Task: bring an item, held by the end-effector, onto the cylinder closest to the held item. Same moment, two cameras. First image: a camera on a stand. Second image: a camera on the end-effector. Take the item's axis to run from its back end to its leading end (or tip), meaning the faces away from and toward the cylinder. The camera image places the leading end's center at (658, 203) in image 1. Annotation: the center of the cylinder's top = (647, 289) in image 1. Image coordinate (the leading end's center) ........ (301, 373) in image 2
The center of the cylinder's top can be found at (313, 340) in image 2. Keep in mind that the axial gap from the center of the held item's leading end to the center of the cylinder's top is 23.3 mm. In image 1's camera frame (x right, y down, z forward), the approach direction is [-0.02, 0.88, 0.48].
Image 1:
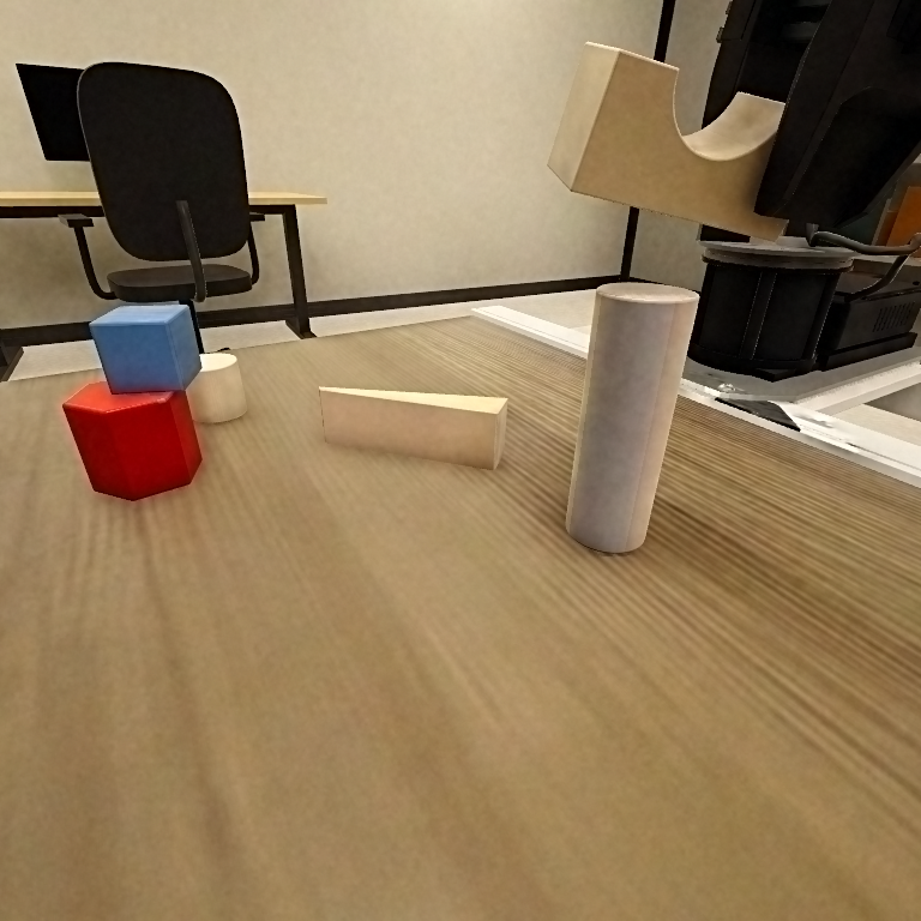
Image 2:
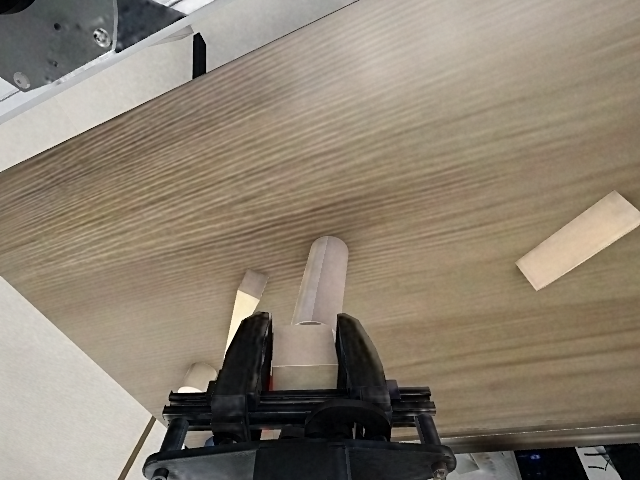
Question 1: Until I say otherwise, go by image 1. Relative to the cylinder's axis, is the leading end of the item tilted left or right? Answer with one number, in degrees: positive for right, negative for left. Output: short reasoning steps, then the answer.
Leading end at (658, 203)
20 mm back along its center line: (693, 122)
If it were straight, that would be at (672, 119)
The difference has a component of 21.4 px right
At about 4.03 px/mm, that's 21.4 / 4.03 = 5.3 mm
Its back end leans asin(5.3 / 20) = 15° that way, so its leading end points left
So: -15

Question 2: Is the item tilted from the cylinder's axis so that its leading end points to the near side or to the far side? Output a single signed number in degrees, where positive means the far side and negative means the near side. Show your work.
If it were straight, the item would be seen about 88° from end-on
It's seen about 82° from end-on
Its back end leans 88 - 82 = 6° to the near side, so its leading end points to the far side
So: +6

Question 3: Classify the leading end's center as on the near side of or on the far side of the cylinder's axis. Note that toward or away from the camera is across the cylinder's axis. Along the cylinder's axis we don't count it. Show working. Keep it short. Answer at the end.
Image 1: leading end at (658, 203), cylinder at (647, 289)
Image 2: leading end at (301, 373), cylinder at (313, 340)
Let g be the gap along the axis, d the offset away from image 1's camera, and s the offset to the right in image 1
s ≈ -1.2 mm
In image 1 it looks 23.4 mm out along the axis: 0.99 g + 0.17 d = 23.4
In image 2 it looks -2.8 mm across the axis (right is positive): -0.94 d + 0.34 s = -2.8
Solving: g = 23.2 mm, d = 2.5 mm
So: far side
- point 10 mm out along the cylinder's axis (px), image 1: (653, 254)
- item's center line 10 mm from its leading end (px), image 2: (302, 387)
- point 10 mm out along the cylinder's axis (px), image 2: (310, 353)
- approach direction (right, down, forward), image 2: [0.14, -0.55, 0.83]
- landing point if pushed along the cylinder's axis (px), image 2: (308, 339)
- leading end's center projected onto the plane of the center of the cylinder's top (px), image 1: (643, 287)
